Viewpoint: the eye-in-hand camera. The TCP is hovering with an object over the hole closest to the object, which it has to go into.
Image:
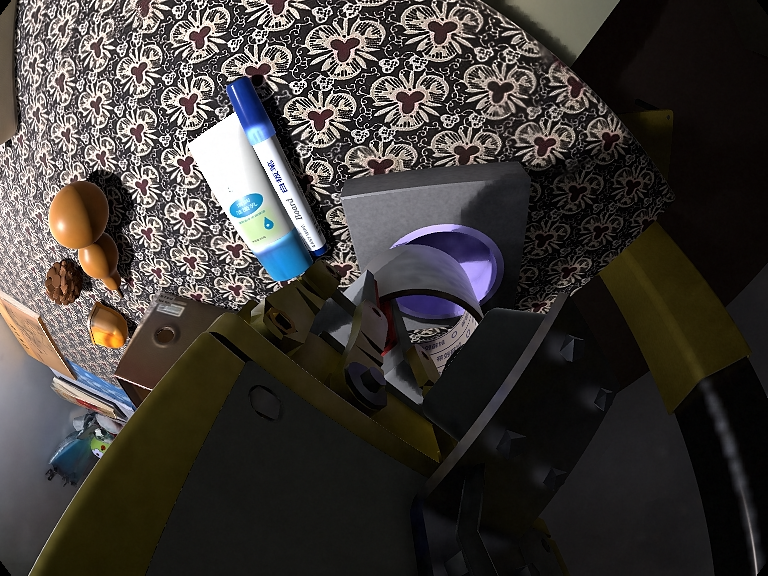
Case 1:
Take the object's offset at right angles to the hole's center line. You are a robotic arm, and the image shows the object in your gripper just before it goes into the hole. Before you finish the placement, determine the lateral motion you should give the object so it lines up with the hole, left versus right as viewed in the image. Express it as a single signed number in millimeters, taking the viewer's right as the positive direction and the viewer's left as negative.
+21.2 mm
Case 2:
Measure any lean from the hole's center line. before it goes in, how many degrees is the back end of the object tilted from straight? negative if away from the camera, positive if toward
+16.8°
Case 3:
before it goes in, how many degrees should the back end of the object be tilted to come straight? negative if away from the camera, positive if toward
-16.8°
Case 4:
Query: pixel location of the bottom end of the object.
(414, 299)
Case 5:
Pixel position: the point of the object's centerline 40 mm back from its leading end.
(414, 333)
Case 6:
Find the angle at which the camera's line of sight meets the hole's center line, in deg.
42.8 degrees
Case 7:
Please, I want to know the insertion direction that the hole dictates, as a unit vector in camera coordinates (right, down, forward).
[0.02, -0.69, 0.72]
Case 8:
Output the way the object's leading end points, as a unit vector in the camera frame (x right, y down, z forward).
[0.07, -0.46, 0.89]
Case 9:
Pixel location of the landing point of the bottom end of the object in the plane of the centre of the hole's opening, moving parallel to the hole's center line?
(412, 280)
